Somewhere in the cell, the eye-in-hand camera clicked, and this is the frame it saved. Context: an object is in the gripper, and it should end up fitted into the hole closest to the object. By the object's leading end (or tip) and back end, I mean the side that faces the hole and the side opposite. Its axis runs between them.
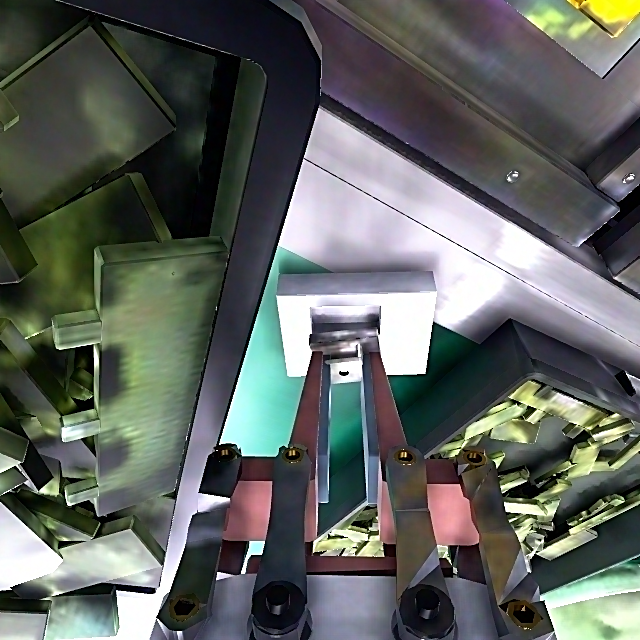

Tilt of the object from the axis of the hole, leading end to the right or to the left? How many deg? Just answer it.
Right, 1°
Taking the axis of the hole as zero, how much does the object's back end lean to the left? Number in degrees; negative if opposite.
1
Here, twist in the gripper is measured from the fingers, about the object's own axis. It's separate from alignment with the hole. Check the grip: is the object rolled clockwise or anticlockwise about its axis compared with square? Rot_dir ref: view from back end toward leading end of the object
Anticlockwise
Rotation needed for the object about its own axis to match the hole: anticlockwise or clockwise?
Clockwise
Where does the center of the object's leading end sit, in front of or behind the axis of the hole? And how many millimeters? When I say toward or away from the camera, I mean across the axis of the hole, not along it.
Behind, 2 mm
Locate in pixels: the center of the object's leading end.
[345, 343]
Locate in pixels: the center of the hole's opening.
[345, 321]
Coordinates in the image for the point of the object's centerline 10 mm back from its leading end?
[345, 363]
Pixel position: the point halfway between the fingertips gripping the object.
[346, 378]
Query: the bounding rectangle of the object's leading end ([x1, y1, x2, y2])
[308, 326, 381, 359]
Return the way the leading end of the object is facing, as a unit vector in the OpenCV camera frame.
[0.03, -0.71, 0.70]
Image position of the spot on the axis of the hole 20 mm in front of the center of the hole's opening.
[346, 358]
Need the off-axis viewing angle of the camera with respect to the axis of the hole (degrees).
45°
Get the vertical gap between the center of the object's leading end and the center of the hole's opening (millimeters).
10 mm
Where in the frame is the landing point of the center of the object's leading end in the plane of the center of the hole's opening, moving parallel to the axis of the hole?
[345, 325]
